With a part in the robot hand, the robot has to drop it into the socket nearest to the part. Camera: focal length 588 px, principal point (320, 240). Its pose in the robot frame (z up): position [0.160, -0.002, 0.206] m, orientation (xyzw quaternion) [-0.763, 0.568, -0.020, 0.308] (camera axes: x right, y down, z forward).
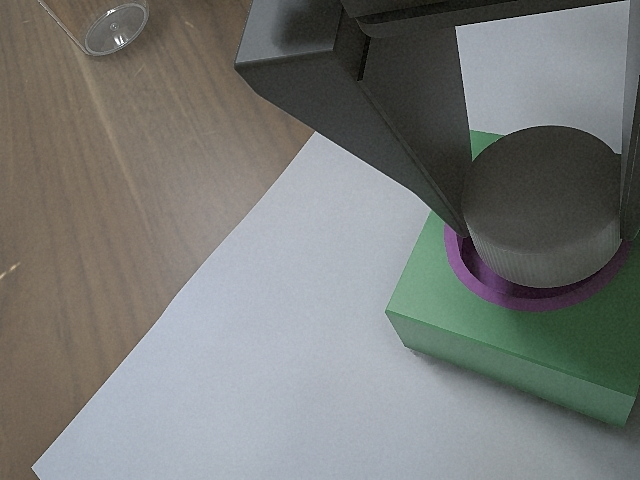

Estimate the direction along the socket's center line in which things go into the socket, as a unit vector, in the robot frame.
[0.00, 0.00, -1.00]
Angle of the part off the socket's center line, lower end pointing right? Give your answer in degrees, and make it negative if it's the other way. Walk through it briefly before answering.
Lower end at (548, 226)
10 mm back along its center line: (544, 205)
If it were straight, that would be at (547, 205)
The difference has a component of 3.5 px left
At about 4.38 px/mm, that's 3.5 / 4.38 = 0.8 mm
Its top leans asin(0.8 / 10) = 5° that way, so its lower end points right
Answer: 5
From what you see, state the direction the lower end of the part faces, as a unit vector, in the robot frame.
[0.01, -0.08, -1.00]
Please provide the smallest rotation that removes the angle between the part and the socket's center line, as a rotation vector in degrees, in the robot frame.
[5, 1, 0]
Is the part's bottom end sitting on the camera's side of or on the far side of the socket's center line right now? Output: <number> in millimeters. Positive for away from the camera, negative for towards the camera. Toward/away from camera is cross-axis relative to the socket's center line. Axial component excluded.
-0.6
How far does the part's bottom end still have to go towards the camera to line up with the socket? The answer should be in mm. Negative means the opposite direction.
-0.6
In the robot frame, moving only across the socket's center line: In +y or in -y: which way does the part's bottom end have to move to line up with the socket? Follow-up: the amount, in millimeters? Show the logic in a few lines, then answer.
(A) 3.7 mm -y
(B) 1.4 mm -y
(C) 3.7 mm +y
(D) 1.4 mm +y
Move right ≈ -3.6 mm, along [0.22, -0.98, 0.00]
Move away from the camera ≈ 0.6 mm, along [0.98, 0.22, 0.00]
y: -3.6 × -0.98 + 0.6 × 0.22 = 3.7 mm
Answer: C
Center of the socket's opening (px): (533, 228)
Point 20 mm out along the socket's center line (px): (531, 185)
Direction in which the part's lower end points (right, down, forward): [0.39, 0.50, 0.78]
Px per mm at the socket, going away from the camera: 3.3
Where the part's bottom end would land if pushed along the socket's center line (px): (548, 230)
